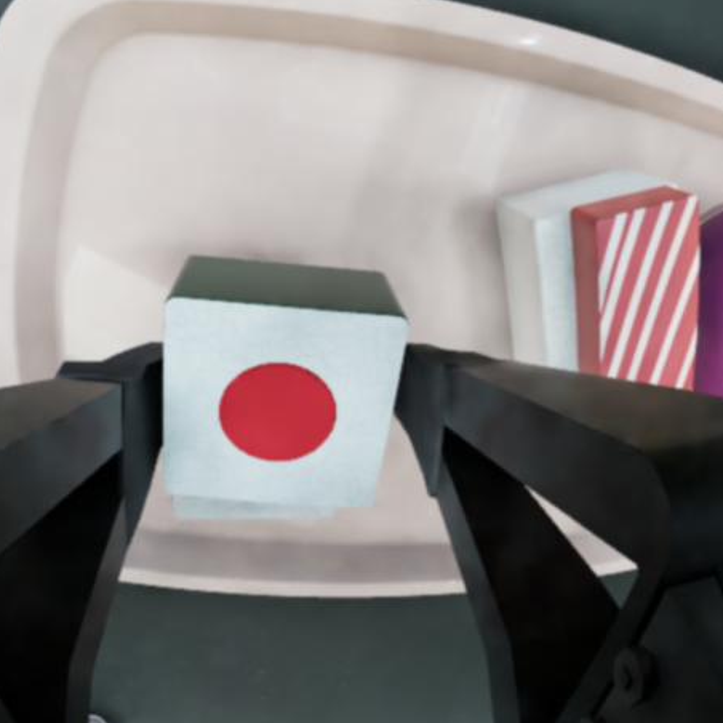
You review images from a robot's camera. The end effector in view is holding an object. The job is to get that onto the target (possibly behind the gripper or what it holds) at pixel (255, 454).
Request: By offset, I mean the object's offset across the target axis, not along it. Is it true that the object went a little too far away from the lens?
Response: No
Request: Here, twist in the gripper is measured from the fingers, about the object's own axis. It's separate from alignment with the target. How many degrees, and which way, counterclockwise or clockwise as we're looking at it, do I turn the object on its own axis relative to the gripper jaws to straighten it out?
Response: 6 degrees counterclockwise
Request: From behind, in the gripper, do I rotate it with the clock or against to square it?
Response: against
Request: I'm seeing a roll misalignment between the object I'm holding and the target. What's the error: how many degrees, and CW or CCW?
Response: 4° CW
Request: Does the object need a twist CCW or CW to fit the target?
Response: It needs a 4° twist CCW.
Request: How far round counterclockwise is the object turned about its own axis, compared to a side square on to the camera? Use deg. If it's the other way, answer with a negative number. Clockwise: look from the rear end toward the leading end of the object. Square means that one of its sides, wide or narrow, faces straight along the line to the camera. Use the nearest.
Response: -5
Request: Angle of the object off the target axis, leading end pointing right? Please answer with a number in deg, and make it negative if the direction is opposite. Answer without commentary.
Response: +3
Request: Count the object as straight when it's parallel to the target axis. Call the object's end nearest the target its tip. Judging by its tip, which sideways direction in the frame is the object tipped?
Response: Right
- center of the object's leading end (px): [277, 354]
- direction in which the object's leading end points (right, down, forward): [-0.03, -0.33, 0.94]
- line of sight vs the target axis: 35°
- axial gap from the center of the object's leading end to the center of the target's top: 3 mm
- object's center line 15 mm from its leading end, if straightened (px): [282, 393]
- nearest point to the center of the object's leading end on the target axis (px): [255, 461]
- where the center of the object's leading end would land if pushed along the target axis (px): [277, 348]
